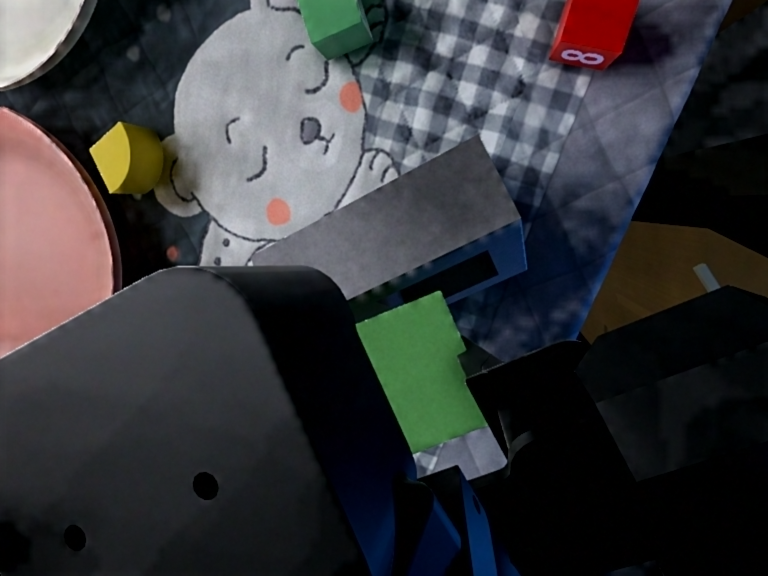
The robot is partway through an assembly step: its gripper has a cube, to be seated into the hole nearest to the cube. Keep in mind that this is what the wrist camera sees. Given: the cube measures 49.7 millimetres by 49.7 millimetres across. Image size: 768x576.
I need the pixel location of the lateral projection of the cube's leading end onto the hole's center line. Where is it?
(451, 308)
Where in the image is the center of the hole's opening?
(442, 287)
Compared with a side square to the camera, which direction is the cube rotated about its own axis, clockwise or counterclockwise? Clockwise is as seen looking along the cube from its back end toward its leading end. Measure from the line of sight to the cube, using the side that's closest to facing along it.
Counterclockwise
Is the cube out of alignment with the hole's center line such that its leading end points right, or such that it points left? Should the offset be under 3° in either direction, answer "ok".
ok
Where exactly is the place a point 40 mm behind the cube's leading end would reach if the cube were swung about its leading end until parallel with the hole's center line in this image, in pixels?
(420, 417)
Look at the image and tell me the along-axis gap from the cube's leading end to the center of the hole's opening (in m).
0.0113 m
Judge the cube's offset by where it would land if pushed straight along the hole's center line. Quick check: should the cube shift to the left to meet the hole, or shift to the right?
It should shift to the right.
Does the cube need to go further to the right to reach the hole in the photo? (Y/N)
Y
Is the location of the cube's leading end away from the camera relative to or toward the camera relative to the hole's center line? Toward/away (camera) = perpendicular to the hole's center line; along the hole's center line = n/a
Toward
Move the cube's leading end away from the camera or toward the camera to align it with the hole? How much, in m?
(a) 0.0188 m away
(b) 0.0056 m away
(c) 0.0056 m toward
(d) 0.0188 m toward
a
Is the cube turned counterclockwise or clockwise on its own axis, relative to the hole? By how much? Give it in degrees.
Clockwise, 13°
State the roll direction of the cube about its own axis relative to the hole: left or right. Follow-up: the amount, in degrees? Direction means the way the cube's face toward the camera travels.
Right, 13°
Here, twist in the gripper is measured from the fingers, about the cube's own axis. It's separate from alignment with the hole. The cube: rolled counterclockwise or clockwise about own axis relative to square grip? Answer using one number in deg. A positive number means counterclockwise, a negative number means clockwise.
-12
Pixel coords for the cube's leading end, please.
(386, 325)
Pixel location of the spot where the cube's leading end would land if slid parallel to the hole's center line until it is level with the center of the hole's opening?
(377, 301)
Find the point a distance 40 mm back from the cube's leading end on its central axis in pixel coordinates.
(421, 417)
